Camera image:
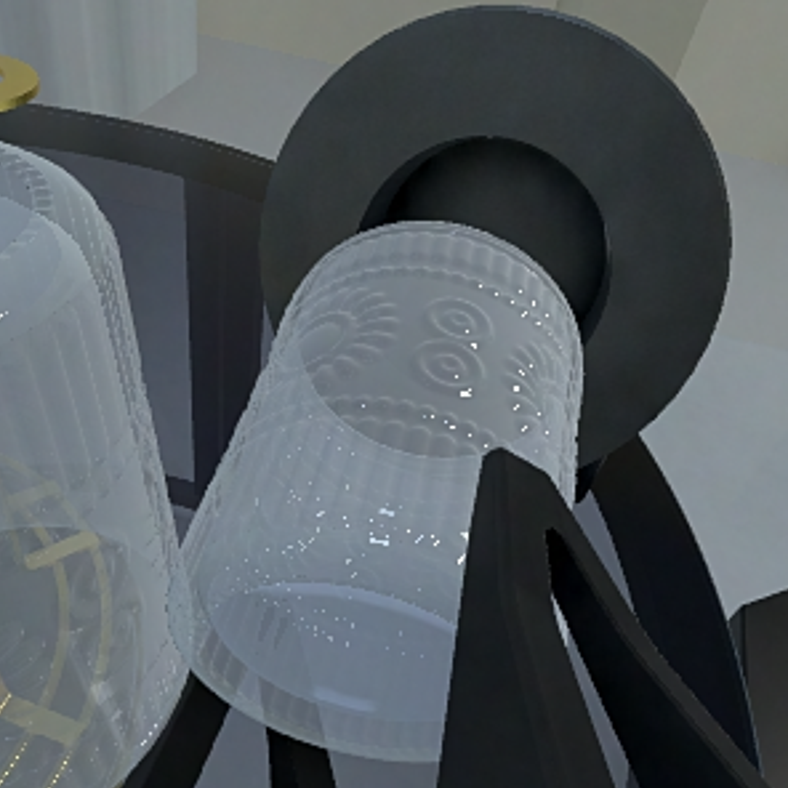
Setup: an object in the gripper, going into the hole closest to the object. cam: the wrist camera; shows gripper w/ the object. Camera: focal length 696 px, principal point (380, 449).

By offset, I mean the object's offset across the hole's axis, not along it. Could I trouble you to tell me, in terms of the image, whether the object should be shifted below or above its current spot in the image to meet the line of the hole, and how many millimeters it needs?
Above, 13.7 mm

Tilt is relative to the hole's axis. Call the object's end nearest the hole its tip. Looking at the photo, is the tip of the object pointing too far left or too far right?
It's pointing too far left.

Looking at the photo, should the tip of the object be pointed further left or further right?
It should be pointed further right.

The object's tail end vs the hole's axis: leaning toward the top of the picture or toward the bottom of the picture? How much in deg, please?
down, 19°
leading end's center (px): (430, 357)
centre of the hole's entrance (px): (475, 277)
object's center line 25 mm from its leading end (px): (415, 416)
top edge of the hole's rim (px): (483, 135)
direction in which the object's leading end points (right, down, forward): [0.19, -0.68, 0.71]
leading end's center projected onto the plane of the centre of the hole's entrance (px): (455, 318)
